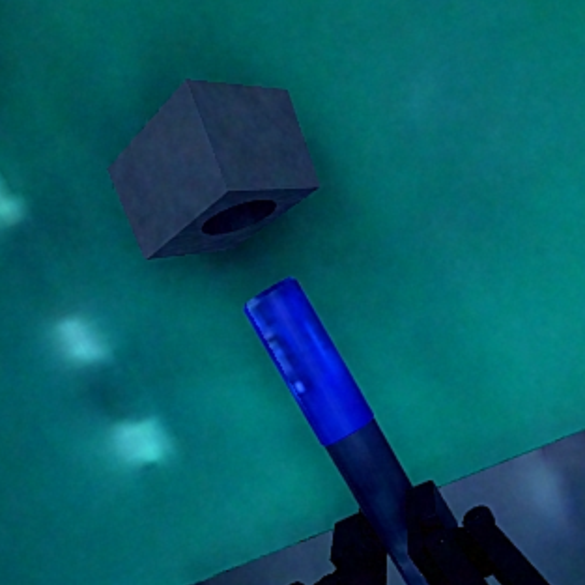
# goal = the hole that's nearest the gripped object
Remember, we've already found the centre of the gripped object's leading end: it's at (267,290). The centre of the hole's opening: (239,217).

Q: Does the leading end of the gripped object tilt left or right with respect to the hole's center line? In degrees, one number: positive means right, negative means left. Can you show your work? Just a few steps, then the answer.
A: Leading end at (267,290)
50 mm back along its center line: (361,453)
If it were straight, that would be at (334,468)
The difference has a component of 31.3 px right
At about 3.5 px/mm, that's 31.3 / 3.5 = 8.9 mm
Its back end leans asin(8.9 / 50) = 10° that way, so its leading end points left
Final answer: -10
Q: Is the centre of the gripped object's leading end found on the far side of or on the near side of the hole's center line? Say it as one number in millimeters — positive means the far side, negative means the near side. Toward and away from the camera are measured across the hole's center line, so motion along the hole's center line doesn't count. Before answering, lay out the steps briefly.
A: Leading end at (267,290), hole at (239,217)
Gap along the axis ≈ 19.4 mm
Pushed straight in, it lands at (239,215)
Its miss has a component of 2.3 px to the near side
Scale that way ≈ 1.16 px/mm
Offset = 2.3 / 1.16 = 2.0 mm
Final answer: -2.0
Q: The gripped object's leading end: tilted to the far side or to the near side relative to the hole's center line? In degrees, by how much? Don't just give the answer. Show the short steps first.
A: If it were straight, the gripped object would be seen about 80° from end-on
It's seen about 86° from end-on
Its back end leans 86 - 80 = 6° to the far side, so its leading end points to the near side
Final answer: Near side, 6°
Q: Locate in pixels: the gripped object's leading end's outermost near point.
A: (267,288)
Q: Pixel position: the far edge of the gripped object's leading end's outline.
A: (267,293)
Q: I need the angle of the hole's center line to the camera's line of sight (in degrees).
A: 75°
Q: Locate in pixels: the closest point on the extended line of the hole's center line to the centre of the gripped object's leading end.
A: (267,292)
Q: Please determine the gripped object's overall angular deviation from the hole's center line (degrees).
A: 12°
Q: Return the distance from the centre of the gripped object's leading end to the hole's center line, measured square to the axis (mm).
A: 2.0 mm
